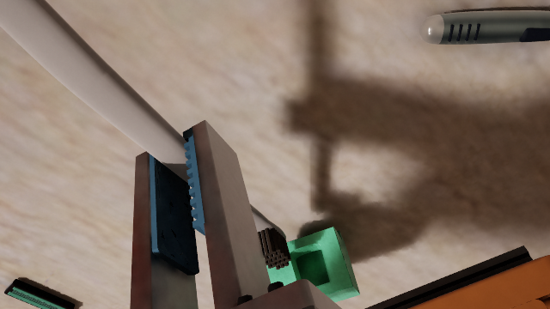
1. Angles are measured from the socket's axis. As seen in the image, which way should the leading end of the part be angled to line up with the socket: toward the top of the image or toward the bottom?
top
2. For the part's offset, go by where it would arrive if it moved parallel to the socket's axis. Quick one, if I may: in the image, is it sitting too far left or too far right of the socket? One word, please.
left
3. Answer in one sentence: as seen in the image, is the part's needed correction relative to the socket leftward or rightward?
Its needed correction is rightward.
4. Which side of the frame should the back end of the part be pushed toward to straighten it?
Right
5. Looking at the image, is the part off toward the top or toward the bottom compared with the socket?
It's off toward the top of the image.
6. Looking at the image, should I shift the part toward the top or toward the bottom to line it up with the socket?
Shift it toward the bottom of the image.
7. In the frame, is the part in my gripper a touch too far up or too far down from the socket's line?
up
